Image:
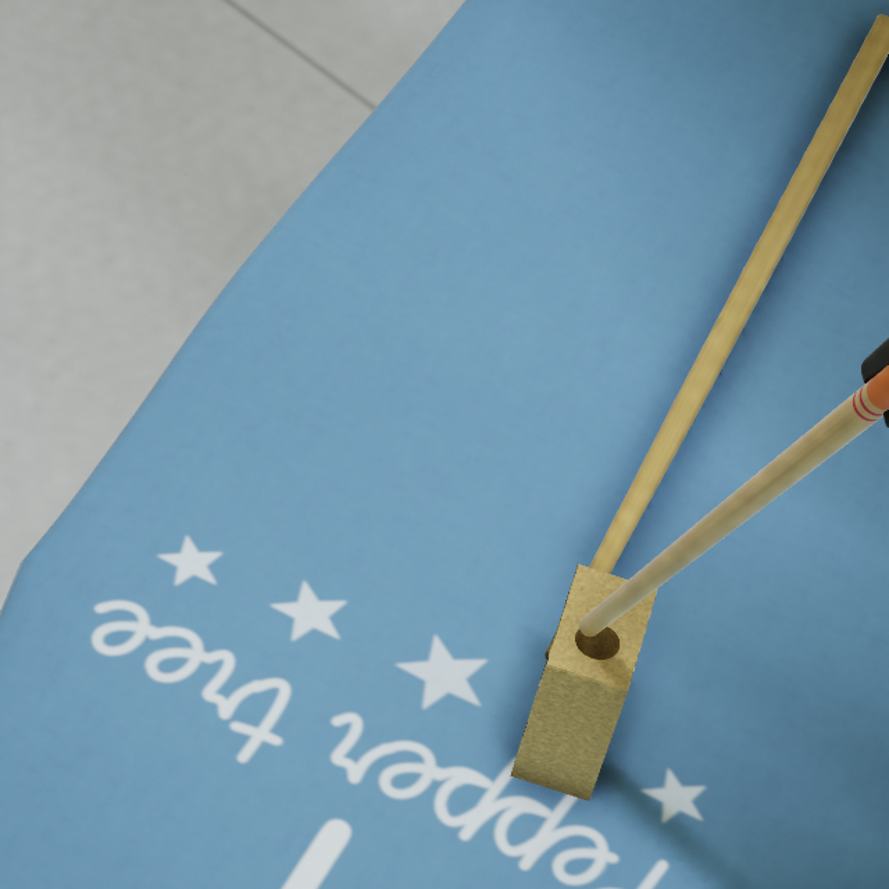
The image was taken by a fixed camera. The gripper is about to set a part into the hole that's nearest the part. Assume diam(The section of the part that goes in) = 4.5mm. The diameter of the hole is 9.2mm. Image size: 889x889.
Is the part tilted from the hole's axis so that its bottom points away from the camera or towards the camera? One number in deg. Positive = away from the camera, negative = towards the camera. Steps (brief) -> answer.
Bottom at (588,627)
50 mm back along its center line: (672,560)
If it were straight, that would be at (641,467)
The difference has a component of 65.0 px towards the camera
At about 4.02 px/mm, that's 65.0 / 4.02 = 16.2 mm
Its upper end leans asin(16.2 / 50) = 19° that way, so its bottom points away from the camera
Answer: 19
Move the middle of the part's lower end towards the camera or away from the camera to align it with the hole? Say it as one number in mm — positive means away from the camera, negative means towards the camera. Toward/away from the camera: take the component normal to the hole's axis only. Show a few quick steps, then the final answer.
Bottom at (588,627), hole at (597,641)
Gap along the axis ≈ 4.5 mm
Pushed straight in, it lands at (583,640)
Its miss has a component of 3.9 px towards the camera
Scale that way ≈ 3.89 px/mm
Offset = 3.9 / 3.89 = 1.0 mm
Answer: 1.0
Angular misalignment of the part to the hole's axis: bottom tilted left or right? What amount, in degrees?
13° left
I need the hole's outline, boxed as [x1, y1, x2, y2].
[575, 623, 619, 659]
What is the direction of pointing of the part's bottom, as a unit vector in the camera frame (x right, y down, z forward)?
[-0.27, 0.30, 0.92]
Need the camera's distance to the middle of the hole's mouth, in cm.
67.7 cm
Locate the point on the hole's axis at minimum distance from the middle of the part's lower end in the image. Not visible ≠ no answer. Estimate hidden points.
(602,627)
